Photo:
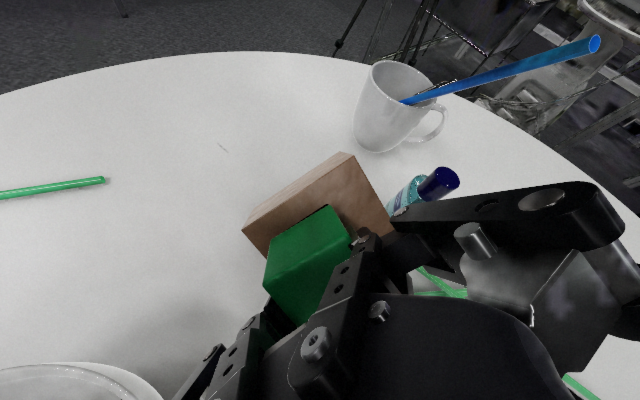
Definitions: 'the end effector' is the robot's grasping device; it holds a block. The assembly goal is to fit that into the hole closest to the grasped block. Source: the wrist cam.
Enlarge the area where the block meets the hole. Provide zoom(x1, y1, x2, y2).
zoom(240, 150, 390, 300)
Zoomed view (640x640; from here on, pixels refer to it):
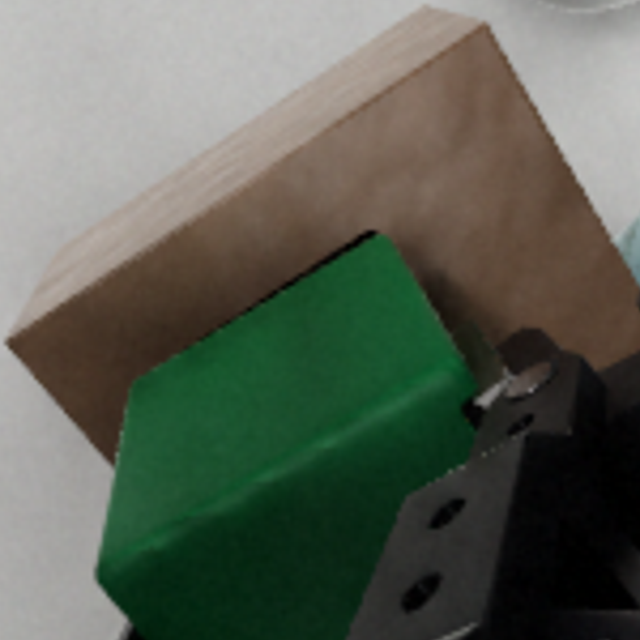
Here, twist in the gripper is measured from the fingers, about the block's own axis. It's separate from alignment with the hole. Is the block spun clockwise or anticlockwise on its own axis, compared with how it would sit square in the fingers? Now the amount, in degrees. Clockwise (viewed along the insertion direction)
Clockwise, 7 deg
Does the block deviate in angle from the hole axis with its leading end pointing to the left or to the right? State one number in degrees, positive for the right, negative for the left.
-1
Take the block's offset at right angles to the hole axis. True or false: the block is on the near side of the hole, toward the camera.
True
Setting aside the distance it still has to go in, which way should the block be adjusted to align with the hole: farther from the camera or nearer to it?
Farther
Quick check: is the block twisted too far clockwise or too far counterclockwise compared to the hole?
clockwise
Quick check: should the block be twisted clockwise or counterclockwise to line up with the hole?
counterclockwise
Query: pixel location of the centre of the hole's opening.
(331, 411)
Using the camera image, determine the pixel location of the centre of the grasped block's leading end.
(330, 416)
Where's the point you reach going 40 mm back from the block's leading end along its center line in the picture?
(366, 566)
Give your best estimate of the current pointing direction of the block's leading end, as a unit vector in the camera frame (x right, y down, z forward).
[-0.13, -0.28, 0.95]
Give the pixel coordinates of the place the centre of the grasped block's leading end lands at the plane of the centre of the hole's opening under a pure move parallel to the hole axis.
(326, 396)
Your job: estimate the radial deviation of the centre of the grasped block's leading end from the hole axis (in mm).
3.2 mm
